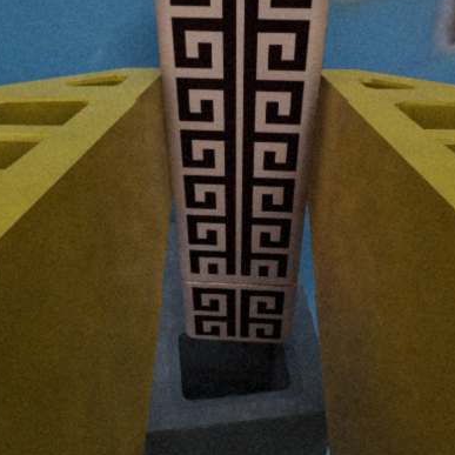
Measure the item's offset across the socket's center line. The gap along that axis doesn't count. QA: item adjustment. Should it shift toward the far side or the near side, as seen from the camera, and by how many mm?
Far side, 2.3 mm

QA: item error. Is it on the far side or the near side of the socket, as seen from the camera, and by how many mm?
Near side, 2.3 mm

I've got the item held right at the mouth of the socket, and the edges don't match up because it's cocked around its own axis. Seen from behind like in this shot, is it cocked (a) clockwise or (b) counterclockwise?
a

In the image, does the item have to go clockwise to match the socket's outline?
No.

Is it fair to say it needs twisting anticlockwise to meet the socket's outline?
Yes

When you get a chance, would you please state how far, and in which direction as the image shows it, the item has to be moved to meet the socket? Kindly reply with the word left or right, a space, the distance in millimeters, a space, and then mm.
left 0.8 mm

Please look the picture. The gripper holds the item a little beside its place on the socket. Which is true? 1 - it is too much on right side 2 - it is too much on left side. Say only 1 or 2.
1

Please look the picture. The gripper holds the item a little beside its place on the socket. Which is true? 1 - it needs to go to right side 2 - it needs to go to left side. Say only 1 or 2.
2

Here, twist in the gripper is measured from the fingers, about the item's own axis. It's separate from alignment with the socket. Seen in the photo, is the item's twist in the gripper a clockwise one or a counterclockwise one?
It's a clockwise twist.
